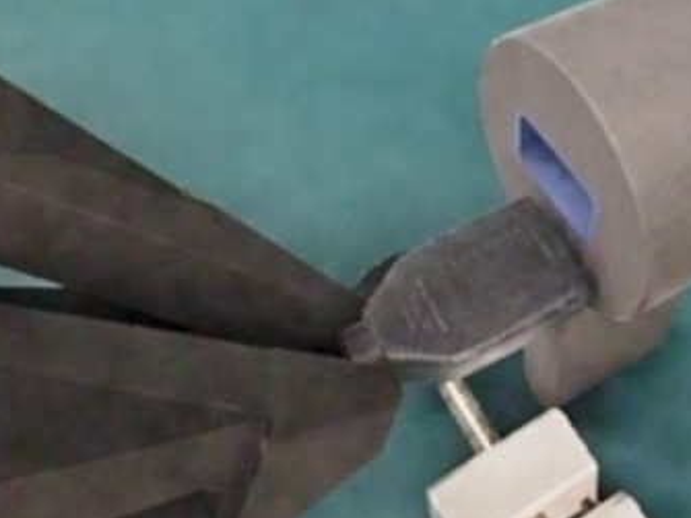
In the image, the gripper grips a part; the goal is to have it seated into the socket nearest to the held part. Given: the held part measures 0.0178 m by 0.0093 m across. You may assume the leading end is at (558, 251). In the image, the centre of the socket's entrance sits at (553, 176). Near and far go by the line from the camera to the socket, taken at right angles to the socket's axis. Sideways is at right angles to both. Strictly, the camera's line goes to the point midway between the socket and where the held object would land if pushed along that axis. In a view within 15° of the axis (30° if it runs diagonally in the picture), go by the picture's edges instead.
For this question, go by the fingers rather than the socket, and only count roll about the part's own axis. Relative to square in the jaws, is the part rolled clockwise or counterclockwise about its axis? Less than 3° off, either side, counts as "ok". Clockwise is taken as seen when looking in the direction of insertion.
Clockwise

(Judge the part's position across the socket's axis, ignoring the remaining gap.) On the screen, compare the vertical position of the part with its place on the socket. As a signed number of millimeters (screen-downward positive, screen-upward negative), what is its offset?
+10 mm

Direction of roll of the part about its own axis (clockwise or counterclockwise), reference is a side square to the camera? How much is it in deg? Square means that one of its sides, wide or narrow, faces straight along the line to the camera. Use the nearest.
19.5° counterclockwise

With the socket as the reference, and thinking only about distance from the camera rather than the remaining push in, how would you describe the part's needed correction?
Closer to the camera

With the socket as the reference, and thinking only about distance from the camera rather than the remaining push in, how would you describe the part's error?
Further from the camera than the target

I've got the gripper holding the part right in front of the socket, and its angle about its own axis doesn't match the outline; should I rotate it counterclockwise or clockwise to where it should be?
Rotate it 9.5° counterclockwise.

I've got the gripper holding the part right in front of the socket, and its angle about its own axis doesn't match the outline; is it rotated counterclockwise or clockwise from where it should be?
It's rotated 9.5° clockwise from where it should be.

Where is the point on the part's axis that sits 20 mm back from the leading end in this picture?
(441, 311)

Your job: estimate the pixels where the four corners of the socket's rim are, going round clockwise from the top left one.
(520, 110), (594, 198), (588, 245), (517, 157)

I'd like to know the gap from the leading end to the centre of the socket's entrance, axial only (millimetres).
2

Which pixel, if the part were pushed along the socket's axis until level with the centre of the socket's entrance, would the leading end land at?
(569, 244)
